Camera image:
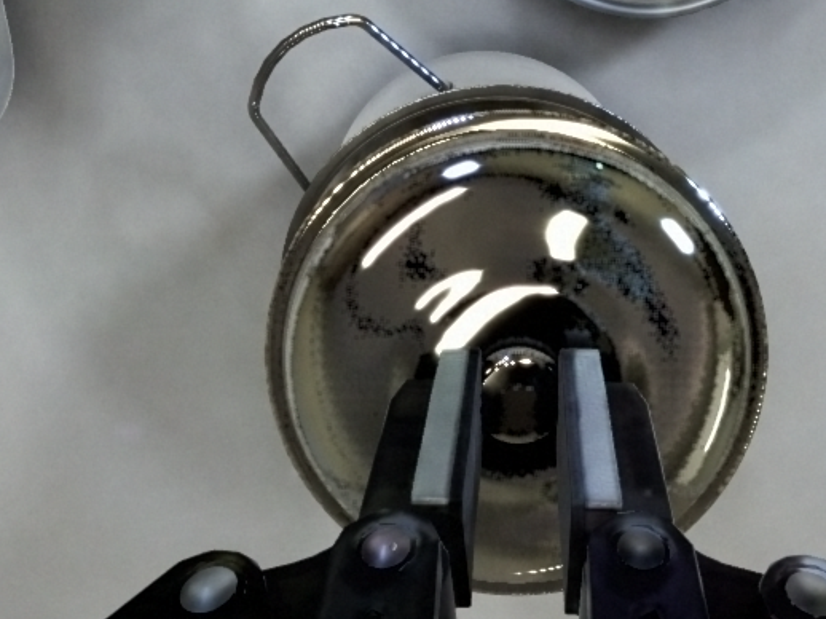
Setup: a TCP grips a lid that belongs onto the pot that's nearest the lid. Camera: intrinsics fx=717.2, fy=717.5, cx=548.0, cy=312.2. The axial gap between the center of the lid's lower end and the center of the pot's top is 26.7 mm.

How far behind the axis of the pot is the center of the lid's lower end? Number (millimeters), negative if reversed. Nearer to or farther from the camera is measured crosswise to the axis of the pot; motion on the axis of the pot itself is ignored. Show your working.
Leading end at (519, 369), pot at (503, 304)
Gap along the axis ≈ 26.7 mm
Pushed straight on, it lands at (508, 305)
Its miss has a component of 1.4 px away from the viewer
Scale that way ≈ 3.97 px/mm
Offset = 1.4 / 3.97 = 0.4 mm
Final answer: 0.4
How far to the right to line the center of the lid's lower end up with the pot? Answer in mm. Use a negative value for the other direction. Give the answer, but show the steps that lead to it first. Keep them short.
Leading end at (519, 369), pot at (503, 304)
Gap along the axis ≈ 26.7 mm
Pushed straight on, it lands at (508, 305)
Its miss has a component of 4.5 px to the right
Scale that way ≈ 4.48 px/mm
Offset = 4.5 / 4.48 = 1.0 mm
Final answer: -1.0
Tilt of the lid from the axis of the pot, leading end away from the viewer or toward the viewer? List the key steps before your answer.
Leading end at (519, 369)
10 mm back along its center line: (518, 385)
If it were straight, that would be at (524, 399)
The difference has a component of 13.2 px toward the viewer
At about 4.65 px/mm, that's 13.2 / 4.65 = 2.8 mm
Its tail end leans asin(2.8 / 10) = 16° that way, so its leading end points away from the viewer
Final answer: Away
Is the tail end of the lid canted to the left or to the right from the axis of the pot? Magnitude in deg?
3° left
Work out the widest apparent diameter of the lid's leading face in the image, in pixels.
501
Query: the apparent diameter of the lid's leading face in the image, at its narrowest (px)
481
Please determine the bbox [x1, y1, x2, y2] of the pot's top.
[279, 83, 709, 471]
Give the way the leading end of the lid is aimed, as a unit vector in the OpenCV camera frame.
[-0.03, -0.21, 0.98]
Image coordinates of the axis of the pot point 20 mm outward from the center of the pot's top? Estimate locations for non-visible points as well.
(510, 350)
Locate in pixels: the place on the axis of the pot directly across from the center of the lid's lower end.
(513, 368)
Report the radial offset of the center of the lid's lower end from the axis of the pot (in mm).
1.1
